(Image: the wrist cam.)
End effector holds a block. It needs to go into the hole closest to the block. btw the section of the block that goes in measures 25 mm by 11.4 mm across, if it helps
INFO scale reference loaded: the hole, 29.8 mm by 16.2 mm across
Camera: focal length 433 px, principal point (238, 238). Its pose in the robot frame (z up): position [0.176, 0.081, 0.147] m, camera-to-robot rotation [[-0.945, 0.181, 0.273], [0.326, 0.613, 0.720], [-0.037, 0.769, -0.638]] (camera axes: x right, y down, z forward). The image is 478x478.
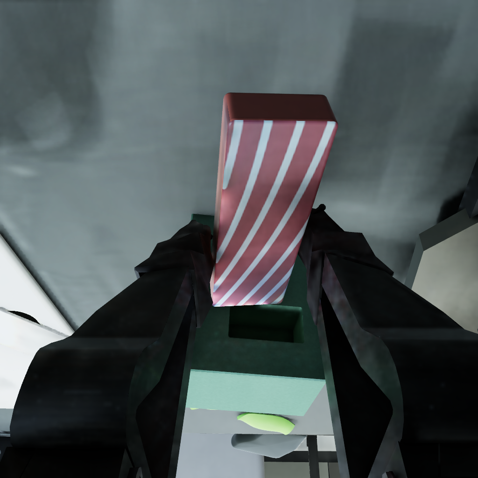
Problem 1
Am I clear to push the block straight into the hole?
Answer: Not yet. Turn the block 9° clockwise, as seen from its tail end. Move the block 10.4 mm right and 3.1 mm away from the camera. Then push it straight in.
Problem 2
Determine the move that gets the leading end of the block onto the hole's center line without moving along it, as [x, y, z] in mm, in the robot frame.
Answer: [-9.9, 4.5, -1.0]
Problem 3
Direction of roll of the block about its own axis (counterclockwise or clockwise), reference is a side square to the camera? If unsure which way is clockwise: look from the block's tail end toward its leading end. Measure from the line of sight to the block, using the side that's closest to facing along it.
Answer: counterclockwise
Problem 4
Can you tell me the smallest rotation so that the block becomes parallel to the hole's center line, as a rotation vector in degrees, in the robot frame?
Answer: [-1, 0, 0]
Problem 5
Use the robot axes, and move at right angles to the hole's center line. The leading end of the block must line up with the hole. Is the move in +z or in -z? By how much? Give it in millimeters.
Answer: 1.0 mm -z
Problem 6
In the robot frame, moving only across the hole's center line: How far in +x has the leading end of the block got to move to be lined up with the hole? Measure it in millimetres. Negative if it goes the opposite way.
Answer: -9.9
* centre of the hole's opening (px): (266, 321)
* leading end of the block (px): (245, 292)
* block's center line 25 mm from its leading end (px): (253, 248)
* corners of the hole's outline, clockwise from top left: (230, 301), (302, 307), (304, 343), (228, 337)
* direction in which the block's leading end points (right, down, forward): [-0.09, 0.64, 0.76]
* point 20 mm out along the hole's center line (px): (274, 295)
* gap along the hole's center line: 21.7 mm
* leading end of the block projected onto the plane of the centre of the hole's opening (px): (239, 321)
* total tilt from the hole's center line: 1°
